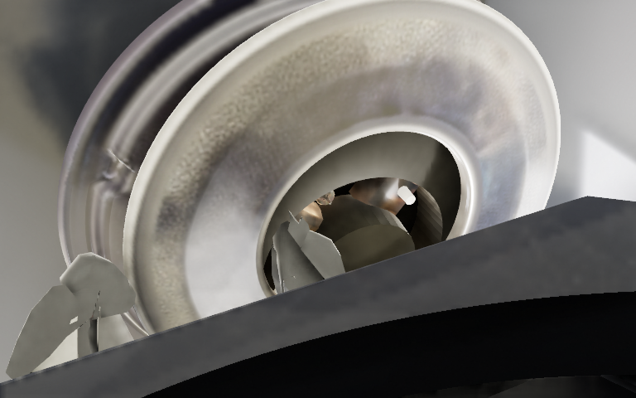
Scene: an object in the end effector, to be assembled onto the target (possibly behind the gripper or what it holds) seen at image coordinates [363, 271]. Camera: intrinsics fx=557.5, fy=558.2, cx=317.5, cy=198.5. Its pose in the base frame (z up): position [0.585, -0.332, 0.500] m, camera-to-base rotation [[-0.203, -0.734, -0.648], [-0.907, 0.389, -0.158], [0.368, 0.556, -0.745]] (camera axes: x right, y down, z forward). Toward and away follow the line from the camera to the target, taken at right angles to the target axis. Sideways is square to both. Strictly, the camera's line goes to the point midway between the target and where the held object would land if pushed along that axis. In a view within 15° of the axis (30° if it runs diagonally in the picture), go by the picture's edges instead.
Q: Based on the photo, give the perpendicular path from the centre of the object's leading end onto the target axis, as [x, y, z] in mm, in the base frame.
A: [-28.3, 1.2, 0.0]

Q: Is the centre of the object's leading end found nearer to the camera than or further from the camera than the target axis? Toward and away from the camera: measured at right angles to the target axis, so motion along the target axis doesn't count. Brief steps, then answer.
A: Leading end at x=365, y=226, target at x=363, y=271
Gap along the axis ≈ 8.7 mm
Pushed straight on, it lands at x=353, y=210
Its miss has a component of 56.4 px nearer to the camera
Scale that way ≈ 2.08 px/mm
Offset = 56.4 / 2.08 = 27.1 mm
Answer: nearer

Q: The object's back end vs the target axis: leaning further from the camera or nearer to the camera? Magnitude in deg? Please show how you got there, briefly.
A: If it were straight, the object would be seen about 47° from end-on
It's seen about 45° from end-on
Its back end leans 47 - 45 = 2° nearer to the camera, so its leading end points further from the camera
Answer: 2° nearer

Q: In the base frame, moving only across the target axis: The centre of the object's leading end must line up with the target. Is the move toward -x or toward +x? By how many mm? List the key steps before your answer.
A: Move to the right ≈ -8.5 mm, along [0.26, -0.97, 0.00]
Move further from the camera ≈ 27.1 mm, along [-0.97, -0.26, 0.00]
x: -8.5 × 0.26 + 27.1 × -0.97 = -28.5 mm
Answer: 28.5 mm -x

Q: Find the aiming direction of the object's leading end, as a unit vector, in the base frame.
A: [-0.04, 0.02, -1.00]

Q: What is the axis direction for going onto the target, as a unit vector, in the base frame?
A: [0.00, 0.00, -1.00]

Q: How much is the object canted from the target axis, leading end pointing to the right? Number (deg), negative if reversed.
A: -1

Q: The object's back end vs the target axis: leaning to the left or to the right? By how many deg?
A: 1° right
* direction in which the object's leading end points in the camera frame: [-0.38, -0.52, 0.76]
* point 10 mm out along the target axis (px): x=376, y=291
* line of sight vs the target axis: 51°
